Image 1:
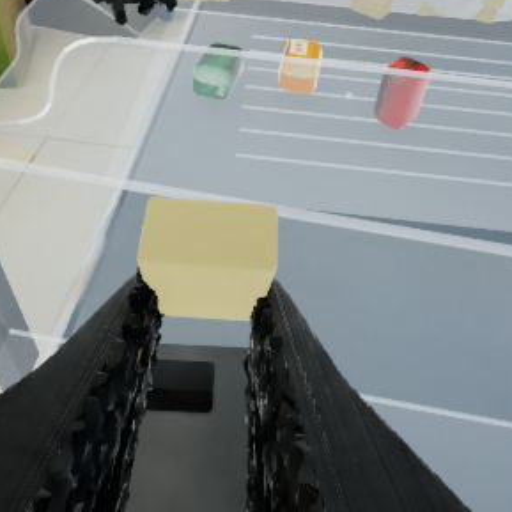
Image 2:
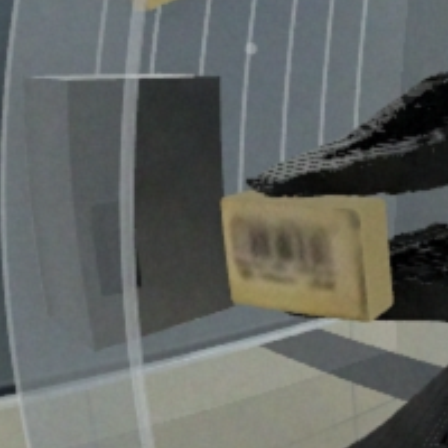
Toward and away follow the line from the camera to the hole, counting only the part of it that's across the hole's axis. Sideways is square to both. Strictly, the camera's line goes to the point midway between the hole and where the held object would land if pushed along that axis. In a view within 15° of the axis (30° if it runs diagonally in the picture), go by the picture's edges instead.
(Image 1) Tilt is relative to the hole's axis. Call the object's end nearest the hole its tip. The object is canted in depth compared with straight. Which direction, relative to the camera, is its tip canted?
Away from the camera
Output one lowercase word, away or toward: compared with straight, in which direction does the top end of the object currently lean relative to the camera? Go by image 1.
toward
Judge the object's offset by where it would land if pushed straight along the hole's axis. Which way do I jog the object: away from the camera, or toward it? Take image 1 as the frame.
away
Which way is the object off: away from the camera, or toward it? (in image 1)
toward
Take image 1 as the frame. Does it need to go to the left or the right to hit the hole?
left
